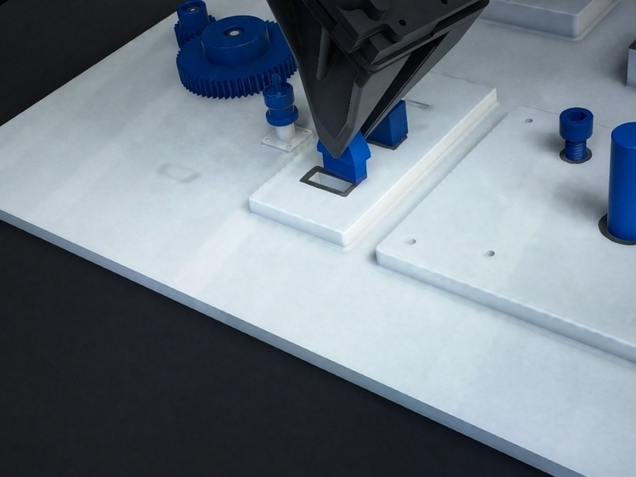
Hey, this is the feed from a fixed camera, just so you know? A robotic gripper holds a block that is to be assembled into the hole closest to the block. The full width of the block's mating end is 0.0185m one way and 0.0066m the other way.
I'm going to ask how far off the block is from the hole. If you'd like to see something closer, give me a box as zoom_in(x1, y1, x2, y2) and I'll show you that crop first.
zoom_in(280, 110, 420, 250)
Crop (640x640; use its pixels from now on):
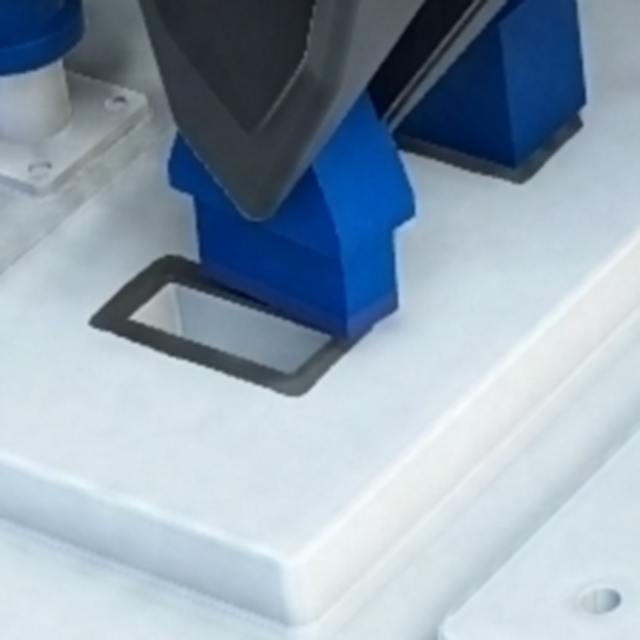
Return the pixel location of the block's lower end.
(299, 290)
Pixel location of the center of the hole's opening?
(229, 323)
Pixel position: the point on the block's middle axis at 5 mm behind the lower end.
(295, 243)
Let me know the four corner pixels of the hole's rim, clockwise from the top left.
(119, 316), (169, 272), (340, 330), (291, 375)
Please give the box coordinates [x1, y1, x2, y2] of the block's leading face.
[200, 242, 399, 340]
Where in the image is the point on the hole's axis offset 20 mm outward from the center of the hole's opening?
(199, 140)
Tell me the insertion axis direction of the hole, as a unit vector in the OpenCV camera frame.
[0.14, 0.77, 0.63]
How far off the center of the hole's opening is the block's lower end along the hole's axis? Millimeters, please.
1.0 mm
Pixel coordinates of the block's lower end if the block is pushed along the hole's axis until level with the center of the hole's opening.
(300, 299)
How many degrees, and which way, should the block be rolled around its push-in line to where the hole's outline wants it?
7° counterclockwise.
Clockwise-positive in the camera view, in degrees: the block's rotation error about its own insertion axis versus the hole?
7°
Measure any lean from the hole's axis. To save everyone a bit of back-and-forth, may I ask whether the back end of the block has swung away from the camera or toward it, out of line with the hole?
Away
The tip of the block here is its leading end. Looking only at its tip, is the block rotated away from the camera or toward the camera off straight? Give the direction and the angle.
Toward the camera, 3°
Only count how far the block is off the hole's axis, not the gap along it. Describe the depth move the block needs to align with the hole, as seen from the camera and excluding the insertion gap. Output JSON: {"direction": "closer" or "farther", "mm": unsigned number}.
{"direction": "closer", "mm": 1.9}
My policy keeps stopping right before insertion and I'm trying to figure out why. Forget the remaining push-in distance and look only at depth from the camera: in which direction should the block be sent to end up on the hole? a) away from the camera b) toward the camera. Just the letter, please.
b
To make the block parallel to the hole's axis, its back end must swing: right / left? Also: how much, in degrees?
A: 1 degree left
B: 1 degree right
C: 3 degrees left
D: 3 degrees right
C
